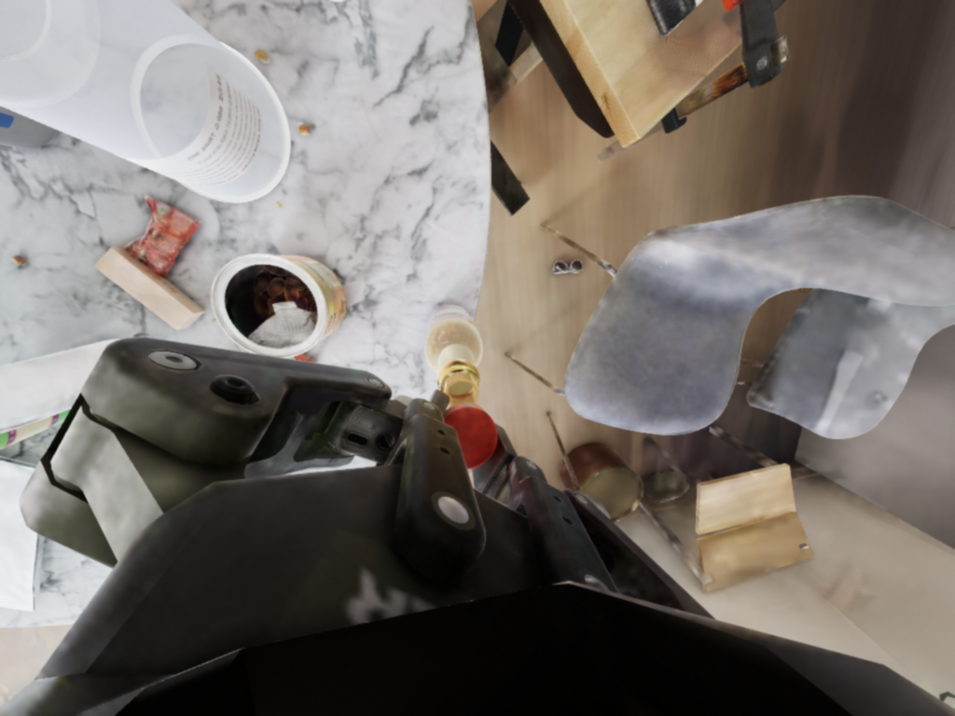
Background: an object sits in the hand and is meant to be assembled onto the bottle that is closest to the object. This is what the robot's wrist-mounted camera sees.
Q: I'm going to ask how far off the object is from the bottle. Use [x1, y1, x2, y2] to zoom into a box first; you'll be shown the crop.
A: [370, 350, 510, 490]
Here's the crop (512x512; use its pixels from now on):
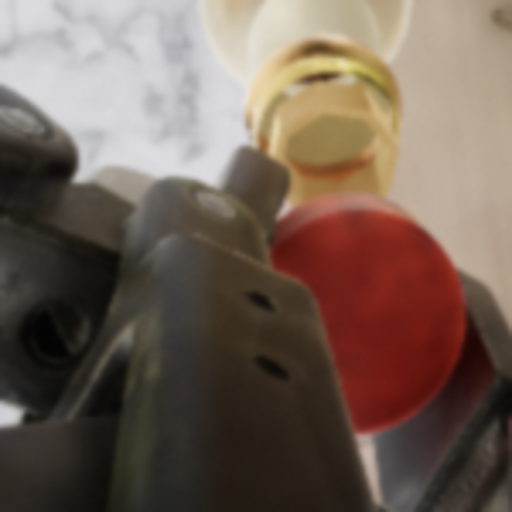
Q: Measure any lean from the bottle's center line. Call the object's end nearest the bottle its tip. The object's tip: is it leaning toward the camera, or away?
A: away
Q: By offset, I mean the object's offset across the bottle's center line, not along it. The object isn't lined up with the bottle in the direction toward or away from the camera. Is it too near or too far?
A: Too far
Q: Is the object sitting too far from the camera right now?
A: Yes
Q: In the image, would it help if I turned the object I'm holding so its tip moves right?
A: Yes
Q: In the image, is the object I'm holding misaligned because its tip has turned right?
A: No
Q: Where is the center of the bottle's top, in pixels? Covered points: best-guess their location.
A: [334, 163]
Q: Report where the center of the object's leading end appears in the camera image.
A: [344, 293]
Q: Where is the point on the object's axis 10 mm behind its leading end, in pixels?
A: [355, 315]
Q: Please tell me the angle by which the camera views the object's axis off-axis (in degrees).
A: 16 degrees
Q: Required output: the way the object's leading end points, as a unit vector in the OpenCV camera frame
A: [-0.17, 0.00, 0.99]
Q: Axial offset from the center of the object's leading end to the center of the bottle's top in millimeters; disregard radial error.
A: 34 mm
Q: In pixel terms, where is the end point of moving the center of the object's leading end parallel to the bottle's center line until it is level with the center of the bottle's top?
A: [325, 170]
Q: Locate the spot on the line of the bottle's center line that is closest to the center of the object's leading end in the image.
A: [356, 285]
